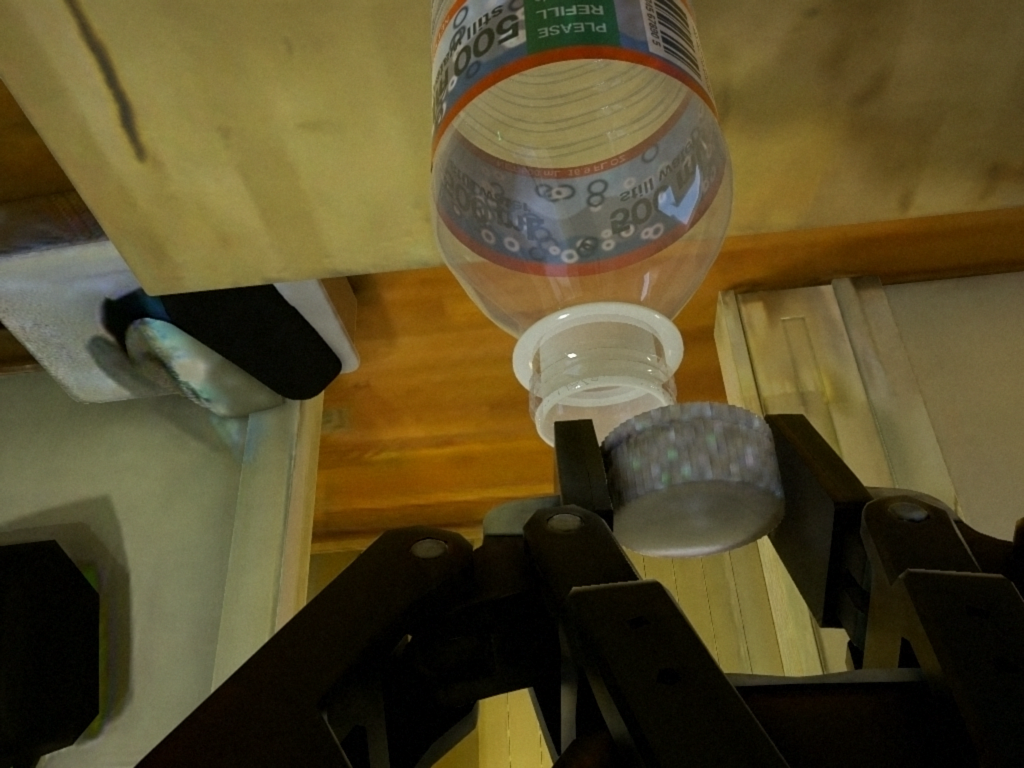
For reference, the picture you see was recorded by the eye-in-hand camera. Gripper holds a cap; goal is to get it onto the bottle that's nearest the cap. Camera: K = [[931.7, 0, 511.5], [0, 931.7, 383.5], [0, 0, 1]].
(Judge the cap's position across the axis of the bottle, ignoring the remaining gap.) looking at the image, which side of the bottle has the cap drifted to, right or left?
right
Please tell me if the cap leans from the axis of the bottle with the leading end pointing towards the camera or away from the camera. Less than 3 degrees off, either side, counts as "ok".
ok
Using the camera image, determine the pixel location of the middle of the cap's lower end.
(683, 447)
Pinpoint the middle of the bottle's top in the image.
(605, 421)
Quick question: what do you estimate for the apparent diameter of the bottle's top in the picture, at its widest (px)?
141 px
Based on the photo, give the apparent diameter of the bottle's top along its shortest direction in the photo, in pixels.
73 px
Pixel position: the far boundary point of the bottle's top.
(611, 455)
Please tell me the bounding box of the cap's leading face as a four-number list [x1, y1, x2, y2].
[597, 399, 771, 489]
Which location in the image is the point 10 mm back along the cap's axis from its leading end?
(692, 498)
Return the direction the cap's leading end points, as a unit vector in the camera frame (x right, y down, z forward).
[-0.04, -0.82, 0.57]
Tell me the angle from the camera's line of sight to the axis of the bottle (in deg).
58 degrees
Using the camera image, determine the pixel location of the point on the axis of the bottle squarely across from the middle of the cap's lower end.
(608, 451)
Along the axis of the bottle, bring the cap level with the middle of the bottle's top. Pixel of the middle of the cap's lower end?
(678, 418)
